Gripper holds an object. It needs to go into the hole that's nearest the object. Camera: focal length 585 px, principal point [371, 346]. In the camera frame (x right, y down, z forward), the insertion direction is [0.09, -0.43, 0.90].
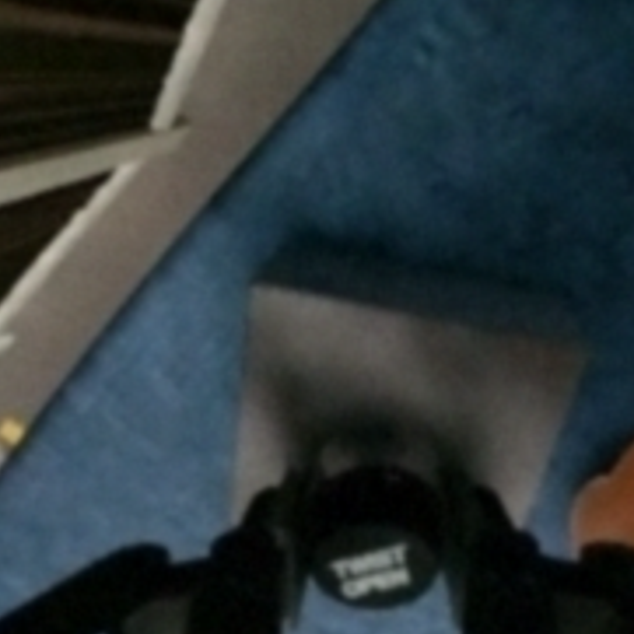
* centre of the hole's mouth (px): [379, 481]
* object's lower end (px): [376, 513]
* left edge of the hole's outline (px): [314, 473]
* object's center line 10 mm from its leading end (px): [376, 545]
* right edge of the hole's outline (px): [444, 490]
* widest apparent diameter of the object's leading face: 130 px
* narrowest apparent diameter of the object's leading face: 93 px
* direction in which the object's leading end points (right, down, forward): [0.01, -0.51, 0.86]
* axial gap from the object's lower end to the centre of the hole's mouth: 13 mm
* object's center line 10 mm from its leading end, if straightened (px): [373, 542]
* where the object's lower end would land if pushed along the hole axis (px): [380, 482]
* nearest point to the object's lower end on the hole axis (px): [375, 513]
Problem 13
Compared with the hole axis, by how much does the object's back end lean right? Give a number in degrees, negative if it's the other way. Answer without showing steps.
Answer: 5
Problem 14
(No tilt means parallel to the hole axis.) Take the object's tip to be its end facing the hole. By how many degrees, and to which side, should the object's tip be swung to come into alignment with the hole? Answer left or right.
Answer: 5 degrees, right
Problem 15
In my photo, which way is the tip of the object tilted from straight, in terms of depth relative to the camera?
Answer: Toward the camera
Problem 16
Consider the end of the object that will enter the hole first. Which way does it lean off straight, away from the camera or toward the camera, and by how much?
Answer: Toward the camera, 5°
